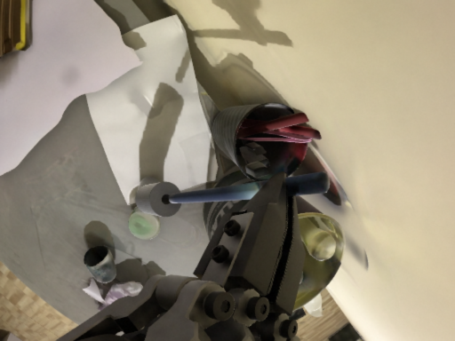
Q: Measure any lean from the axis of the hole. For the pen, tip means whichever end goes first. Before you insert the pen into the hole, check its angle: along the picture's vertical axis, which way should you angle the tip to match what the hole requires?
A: Up

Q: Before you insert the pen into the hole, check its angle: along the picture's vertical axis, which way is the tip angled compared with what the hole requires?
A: Down

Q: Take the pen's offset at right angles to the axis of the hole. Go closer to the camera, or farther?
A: Closer.

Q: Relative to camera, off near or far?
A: Far
